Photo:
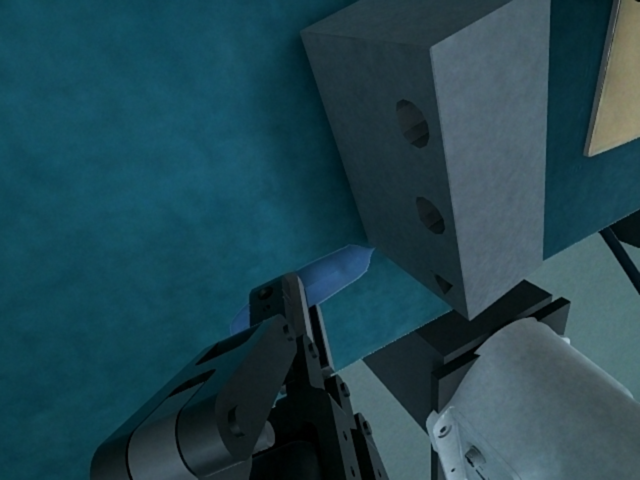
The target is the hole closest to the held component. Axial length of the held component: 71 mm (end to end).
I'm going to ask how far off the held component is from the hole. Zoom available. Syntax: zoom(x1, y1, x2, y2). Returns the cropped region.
zoom(270, 120, 480, 330)
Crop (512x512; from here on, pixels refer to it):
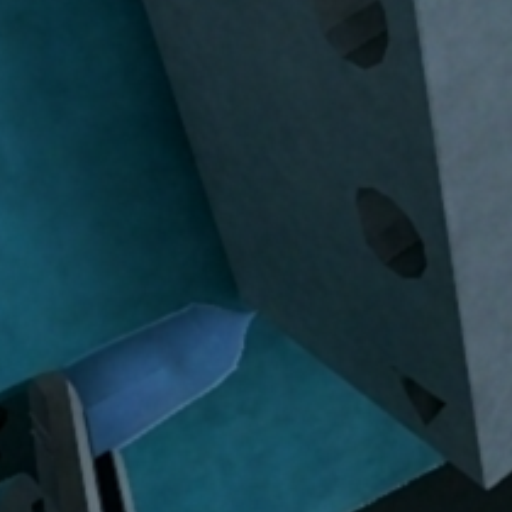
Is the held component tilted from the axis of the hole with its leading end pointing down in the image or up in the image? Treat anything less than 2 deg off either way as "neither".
Down
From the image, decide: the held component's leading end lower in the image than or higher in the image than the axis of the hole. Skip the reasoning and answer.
Higher
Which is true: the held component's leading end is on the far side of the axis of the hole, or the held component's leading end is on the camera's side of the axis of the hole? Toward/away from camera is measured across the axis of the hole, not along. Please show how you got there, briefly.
Leading end at [257, 310], hole at [388, 234]
Gap along the axis ≈ 26.3 mm
Pushed straight in, it lands at [373, 232]
Its miss has a component of 11.3 px away from the camera
Scale that way ≈ 2.56 px/mm
Offset = 11.3 / 2.56 = 4.4 mm
=> Far side
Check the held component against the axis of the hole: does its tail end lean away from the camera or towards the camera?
Away
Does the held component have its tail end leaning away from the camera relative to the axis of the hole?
Yes
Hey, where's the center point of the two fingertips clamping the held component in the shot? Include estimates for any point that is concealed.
[40, 460]
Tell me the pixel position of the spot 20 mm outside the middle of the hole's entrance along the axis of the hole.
[299, 295]
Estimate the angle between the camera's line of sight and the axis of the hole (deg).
64
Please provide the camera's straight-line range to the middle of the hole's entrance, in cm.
18.3 cm
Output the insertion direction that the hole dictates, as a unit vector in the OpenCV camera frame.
[0.82, -0.53, 0.22]
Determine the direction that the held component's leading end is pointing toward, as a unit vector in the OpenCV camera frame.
[0.86, -0.50, 0.02]
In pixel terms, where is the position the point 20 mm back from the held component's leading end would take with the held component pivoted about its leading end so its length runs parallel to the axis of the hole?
[164, 374]
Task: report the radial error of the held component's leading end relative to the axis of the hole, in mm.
4.8
